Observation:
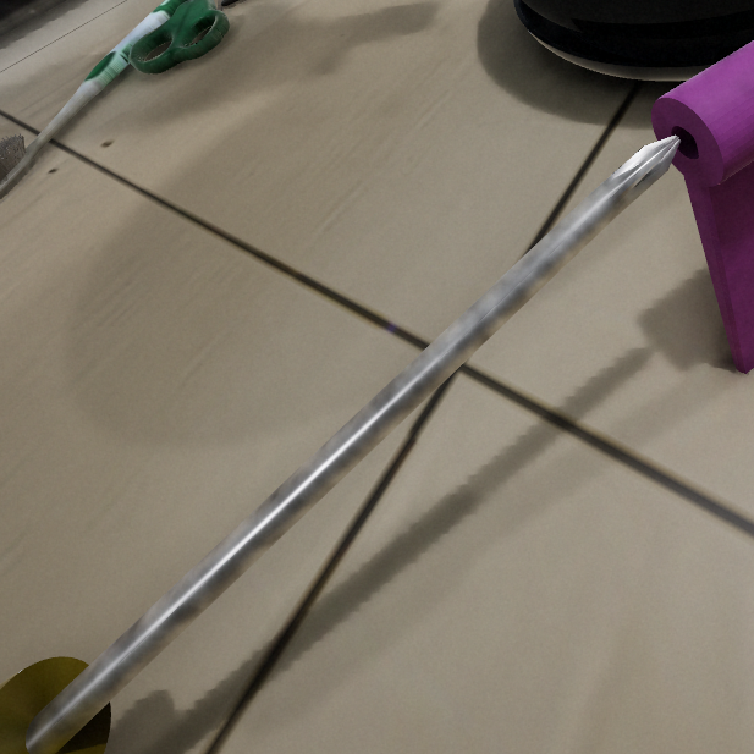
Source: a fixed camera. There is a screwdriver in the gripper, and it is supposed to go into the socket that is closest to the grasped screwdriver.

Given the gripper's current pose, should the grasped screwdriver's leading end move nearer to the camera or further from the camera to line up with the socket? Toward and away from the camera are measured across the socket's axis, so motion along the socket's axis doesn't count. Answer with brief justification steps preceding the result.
Leading end at (677, 138), socket at (685, 142)
Gap along the axis ≈ 1.1 mm
Pushed straight in, it lands at (683, 134)
Its miss has a component of 3.0 px nearer to the camera
Scale that way ≈ 2.99 px/mm
Offset = 3.0 / 2.99 = 1.0 mm
Final answer: further

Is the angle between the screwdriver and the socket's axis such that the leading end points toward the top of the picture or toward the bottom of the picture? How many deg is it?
up, 10 degrees

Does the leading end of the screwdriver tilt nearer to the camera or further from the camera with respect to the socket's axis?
nearer

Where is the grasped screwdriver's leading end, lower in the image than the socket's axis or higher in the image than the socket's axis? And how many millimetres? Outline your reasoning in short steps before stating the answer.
Leading end at (677, 138), socket at (685, 142)
Gap along the axis ≈ 1.1 mm
Pushed straight in, it lands at (683, 134)
Its miss has a component of 8.0 px toward the top of the picture
Scale that way ≈ 6.12 px/mm
Offset = 8.0 / 6.12 = 1.3 mm
Final answer: higher, 1.3 mm

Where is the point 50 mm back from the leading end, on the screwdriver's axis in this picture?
(447, 354)

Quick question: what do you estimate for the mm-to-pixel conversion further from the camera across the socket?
3.0

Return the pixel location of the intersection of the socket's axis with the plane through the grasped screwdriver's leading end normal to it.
(679, 146)
